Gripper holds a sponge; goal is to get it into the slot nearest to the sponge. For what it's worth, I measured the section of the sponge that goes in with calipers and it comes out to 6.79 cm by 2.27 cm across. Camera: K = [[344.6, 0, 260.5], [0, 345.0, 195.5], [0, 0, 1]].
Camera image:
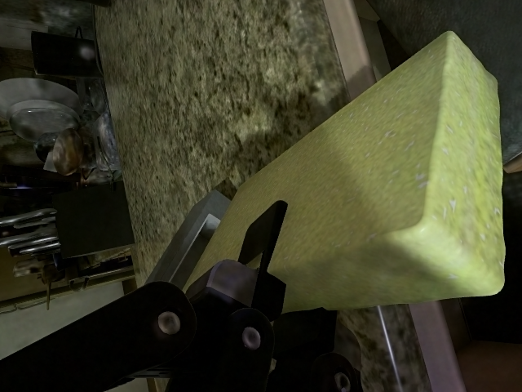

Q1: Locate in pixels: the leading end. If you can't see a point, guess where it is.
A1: [229, 249]
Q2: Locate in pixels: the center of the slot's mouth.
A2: [201, 262]
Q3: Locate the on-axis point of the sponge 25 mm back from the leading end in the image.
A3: [256, 237]
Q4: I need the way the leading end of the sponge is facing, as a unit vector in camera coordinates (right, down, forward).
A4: [-0.53, 0.34, 0.78]
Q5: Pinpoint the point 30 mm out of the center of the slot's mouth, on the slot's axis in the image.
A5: [218, 254]
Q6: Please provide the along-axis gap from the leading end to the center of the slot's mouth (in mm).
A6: 102.1
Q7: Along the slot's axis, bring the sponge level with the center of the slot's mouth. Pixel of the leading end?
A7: [162, 279]
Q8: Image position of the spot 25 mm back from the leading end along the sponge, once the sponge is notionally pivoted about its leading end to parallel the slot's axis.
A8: [256, 237]
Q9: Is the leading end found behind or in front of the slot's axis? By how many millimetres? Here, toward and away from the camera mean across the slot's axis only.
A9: 32.0 mm in front
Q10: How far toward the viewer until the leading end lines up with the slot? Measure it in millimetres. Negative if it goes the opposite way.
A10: -32.0
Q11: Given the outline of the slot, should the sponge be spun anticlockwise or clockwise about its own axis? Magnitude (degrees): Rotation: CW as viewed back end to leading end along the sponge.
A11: 0 deg
